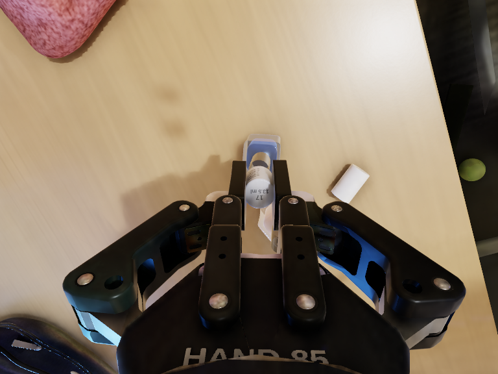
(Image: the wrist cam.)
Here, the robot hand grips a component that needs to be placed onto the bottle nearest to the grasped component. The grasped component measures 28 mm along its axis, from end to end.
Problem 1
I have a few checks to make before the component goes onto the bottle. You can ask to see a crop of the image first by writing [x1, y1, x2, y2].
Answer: [210, 130, 310, 230]
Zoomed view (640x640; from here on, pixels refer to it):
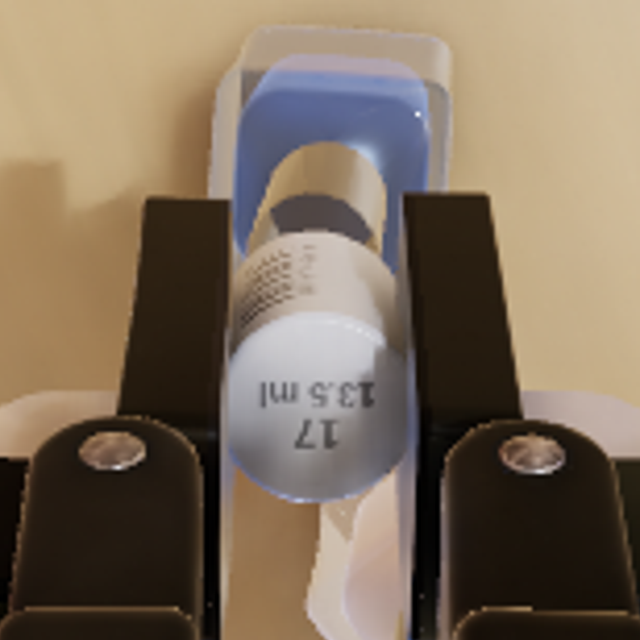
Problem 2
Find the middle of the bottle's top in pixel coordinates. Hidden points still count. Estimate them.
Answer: [312, 256]
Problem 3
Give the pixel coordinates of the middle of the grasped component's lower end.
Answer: [312, 319]
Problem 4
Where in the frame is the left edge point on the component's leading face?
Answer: [223, 300]
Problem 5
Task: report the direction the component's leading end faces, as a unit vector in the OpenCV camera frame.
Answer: [0.02, -0.29, 0.96]
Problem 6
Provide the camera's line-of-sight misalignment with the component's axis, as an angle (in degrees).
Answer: 16°
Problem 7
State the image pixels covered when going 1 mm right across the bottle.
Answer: 10.1
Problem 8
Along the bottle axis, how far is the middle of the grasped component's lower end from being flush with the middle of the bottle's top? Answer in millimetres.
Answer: Unclear from nearly end-on: roughly 8 to 30 mm. A look from the side would settle it.
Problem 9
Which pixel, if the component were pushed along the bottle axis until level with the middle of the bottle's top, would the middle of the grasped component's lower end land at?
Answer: [320, 287]
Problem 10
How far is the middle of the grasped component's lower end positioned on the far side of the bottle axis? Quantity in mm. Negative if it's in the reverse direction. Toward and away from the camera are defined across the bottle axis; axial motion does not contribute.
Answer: 3
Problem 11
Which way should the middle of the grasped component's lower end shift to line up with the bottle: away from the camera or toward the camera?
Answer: toward
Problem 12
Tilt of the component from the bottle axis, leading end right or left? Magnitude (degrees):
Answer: left, 4°
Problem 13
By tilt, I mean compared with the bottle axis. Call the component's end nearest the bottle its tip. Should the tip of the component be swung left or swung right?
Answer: It should be swung right.
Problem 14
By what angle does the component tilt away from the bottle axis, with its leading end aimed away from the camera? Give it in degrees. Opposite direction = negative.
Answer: 1
